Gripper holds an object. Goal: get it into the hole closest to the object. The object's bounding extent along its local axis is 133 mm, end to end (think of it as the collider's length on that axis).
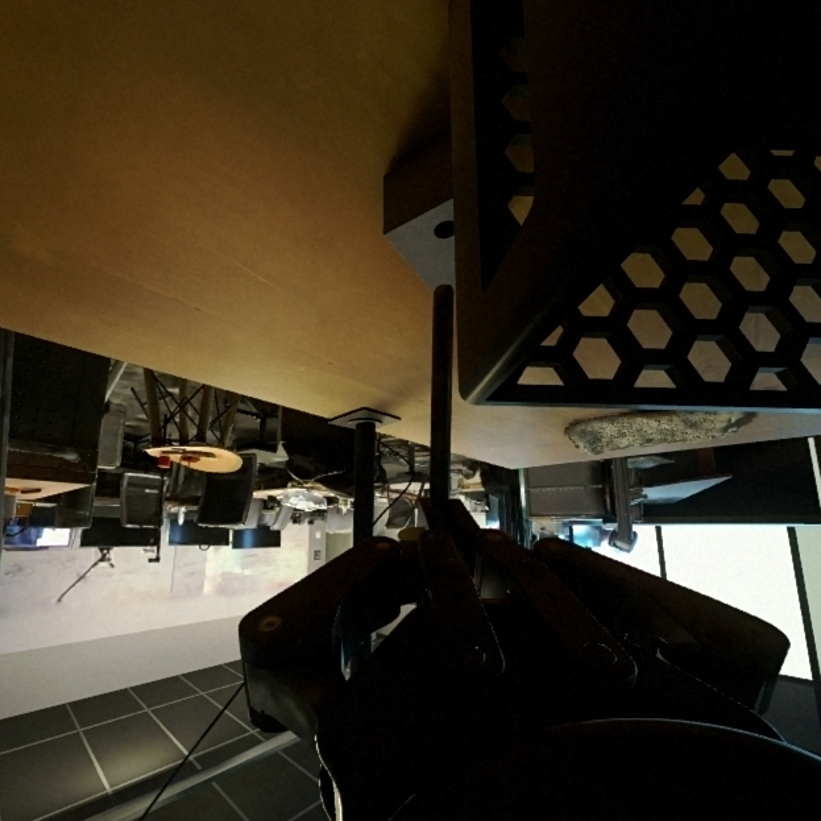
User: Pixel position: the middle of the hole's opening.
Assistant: [445, 229]
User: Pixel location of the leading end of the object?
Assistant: [443, 287]
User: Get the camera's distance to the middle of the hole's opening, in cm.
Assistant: 20.5 cm
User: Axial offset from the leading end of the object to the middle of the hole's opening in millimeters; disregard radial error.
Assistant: 28.4 mm
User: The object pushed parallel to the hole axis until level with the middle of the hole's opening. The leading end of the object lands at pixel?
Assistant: [442, 231]
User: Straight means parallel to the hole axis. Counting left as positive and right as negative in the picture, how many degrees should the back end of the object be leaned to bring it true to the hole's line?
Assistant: -2°
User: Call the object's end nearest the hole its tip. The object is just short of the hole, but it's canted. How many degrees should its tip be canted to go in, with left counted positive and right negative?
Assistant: +2°
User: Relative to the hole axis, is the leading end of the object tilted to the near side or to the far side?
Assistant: Near side
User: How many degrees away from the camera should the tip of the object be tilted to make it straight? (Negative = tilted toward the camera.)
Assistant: 11°
